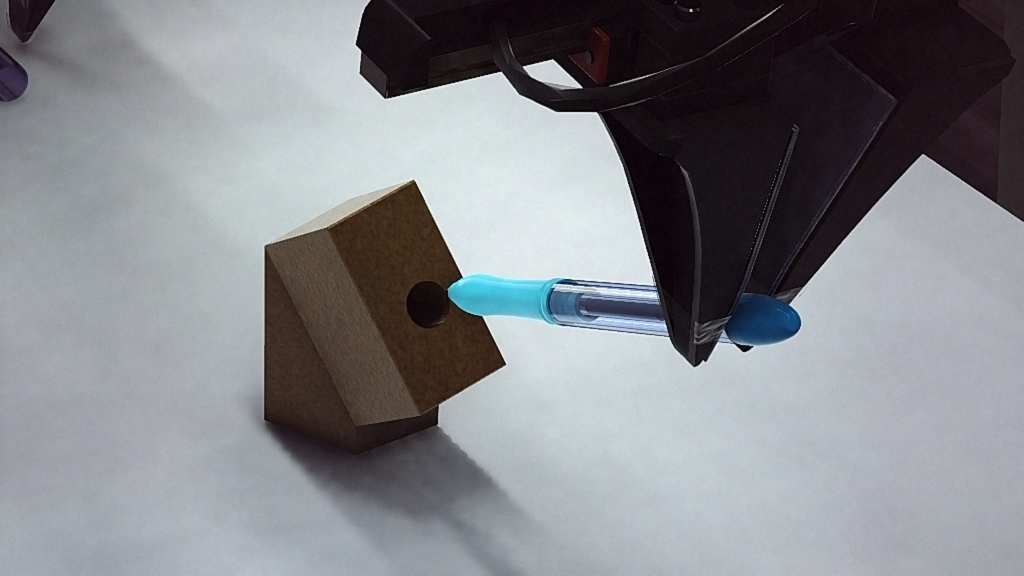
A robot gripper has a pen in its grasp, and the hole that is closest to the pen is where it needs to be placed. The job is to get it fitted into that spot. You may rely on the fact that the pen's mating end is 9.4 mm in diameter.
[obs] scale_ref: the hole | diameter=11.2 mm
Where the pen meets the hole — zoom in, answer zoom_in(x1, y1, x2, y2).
zoom_in(380, 190, 540, 350)
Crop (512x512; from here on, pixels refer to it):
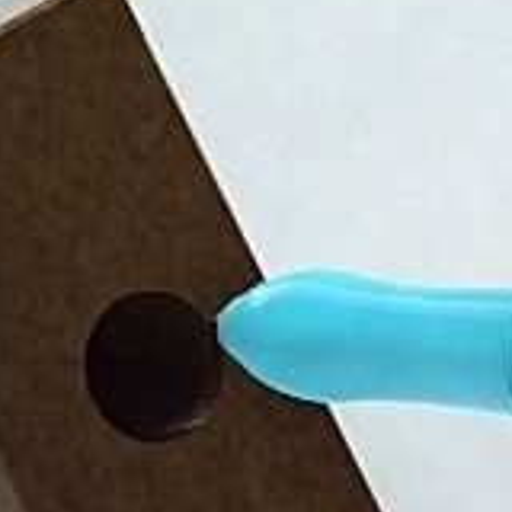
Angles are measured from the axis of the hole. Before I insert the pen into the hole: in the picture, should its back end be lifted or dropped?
Lifted
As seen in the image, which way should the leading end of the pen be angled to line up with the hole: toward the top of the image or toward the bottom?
bottom
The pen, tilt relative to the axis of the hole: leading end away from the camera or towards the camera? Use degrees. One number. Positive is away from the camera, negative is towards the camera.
-1
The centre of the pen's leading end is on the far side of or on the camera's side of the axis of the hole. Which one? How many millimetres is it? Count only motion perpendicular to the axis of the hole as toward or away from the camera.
0 mm
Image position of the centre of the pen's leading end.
(208, 324)
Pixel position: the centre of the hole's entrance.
(153, 367)
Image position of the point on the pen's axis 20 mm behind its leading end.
(343, 336)
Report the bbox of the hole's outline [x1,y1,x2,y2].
[85, 291, 222, 442]
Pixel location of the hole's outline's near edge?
(86, 382)
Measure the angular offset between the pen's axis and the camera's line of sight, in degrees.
29
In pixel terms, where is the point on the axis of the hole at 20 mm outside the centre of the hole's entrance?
(275, 339)
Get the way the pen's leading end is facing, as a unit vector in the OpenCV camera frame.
[-0.50, -0.04, 0.87]
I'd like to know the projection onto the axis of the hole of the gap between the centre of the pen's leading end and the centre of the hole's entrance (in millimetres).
11
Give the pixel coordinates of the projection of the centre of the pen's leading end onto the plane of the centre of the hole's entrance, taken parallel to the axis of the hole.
(142, 339)
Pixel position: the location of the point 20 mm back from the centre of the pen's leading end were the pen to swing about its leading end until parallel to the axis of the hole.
(332, 295)
